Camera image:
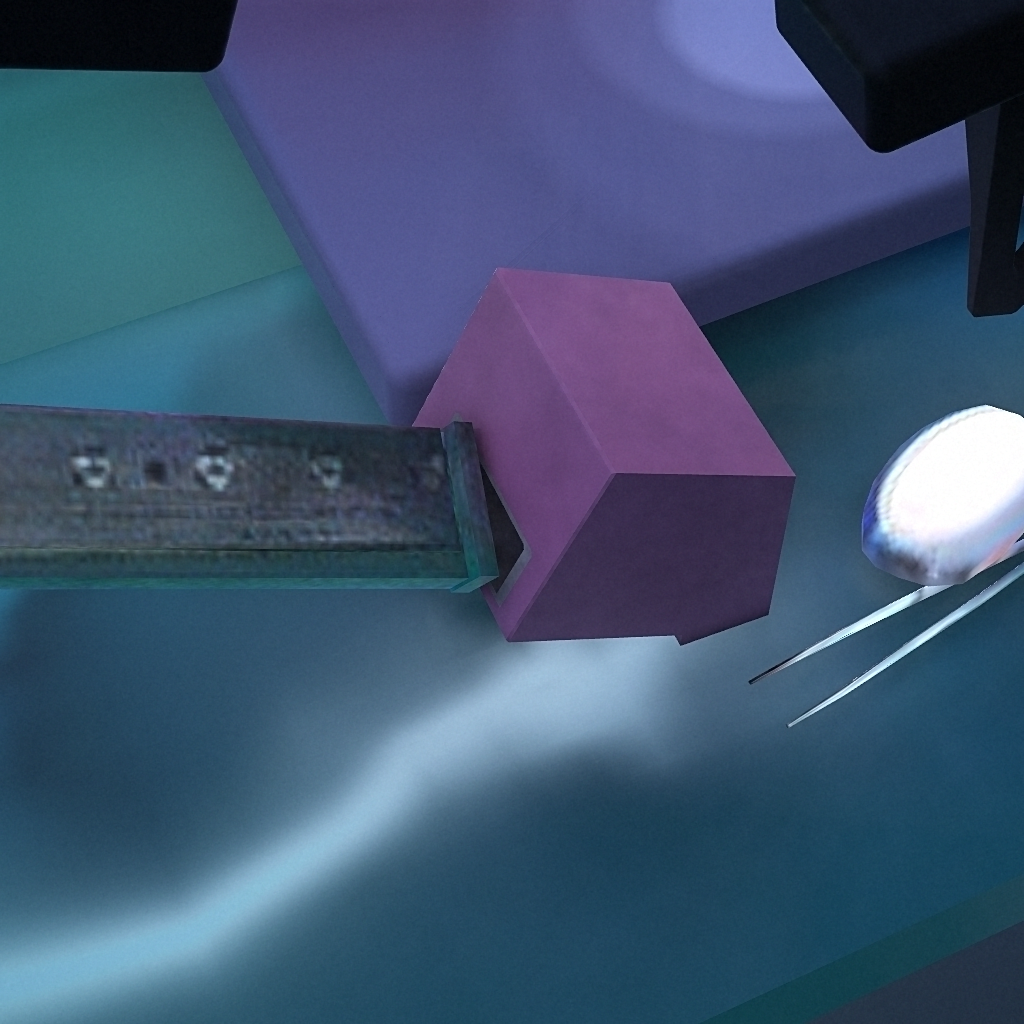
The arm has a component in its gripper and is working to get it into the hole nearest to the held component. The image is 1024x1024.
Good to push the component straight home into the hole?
Not yet. Turn the component 24 degrees counterclockwise, as seen from its tail end. Then slide it straight in.
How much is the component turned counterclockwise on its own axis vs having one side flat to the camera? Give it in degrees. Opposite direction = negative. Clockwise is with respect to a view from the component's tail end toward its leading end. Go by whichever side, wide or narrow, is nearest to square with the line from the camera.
+20
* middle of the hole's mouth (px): (477, 507)
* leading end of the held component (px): (471, 506)
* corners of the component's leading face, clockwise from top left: (443, 441), (473, 421), (501, 575), (469, 592)
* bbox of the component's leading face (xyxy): [443, 421, 501, 592]
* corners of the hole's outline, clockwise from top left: (459, 422), (525, 547), (496, 593), (433, 469)
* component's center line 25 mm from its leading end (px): (384, 504)
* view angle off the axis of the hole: 57 degrees
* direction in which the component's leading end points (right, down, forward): [0.81, 0.02, 0.58]
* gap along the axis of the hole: 2.1 mm
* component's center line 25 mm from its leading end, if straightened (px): (383, 506)
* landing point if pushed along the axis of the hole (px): (478, 506)
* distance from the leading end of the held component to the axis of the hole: 0.2 mm
